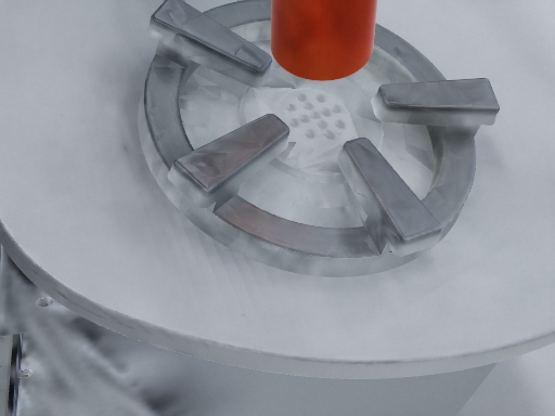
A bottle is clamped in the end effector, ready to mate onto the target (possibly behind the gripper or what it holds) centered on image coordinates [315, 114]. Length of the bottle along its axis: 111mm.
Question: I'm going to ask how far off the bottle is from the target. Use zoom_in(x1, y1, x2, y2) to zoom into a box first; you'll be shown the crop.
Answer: zoom_in(190, 0, 430, 240)
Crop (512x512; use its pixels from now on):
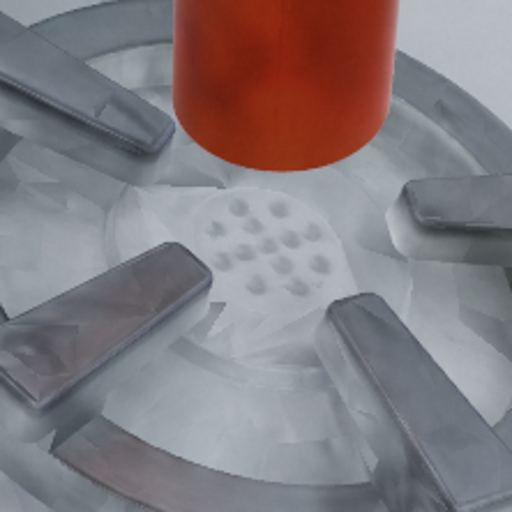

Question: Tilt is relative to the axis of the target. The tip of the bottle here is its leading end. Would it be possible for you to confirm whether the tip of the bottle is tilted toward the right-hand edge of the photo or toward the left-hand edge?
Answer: It is tilted toward the right-hand edge.

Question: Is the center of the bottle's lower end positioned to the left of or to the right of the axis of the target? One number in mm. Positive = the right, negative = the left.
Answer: -6.2

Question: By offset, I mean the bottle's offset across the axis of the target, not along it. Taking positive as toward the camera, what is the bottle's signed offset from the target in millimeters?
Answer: +8.0 mm

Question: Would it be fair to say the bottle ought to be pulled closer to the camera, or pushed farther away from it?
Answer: pushed

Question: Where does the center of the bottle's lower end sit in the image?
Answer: (280, 101)

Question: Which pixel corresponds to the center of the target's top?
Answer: (267, 242)

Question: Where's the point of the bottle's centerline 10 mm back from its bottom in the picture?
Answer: (282, 54)

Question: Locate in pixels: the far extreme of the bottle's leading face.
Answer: (305, 33)

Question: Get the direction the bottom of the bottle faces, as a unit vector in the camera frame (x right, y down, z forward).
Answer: [0.01, 0.65, 0.76]

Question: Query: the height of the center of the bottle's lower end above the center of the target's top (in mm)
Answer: 39.4

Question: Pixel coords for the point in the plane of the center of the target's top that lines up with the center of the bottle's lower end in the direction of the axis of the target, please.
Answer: (223, 260)

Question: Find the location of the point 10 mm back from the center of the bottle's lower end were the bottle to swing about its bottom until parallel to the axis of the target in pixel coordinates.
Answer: (296, 57)

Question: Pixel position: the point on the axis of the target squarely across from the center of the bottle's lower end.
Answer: (327, 84)
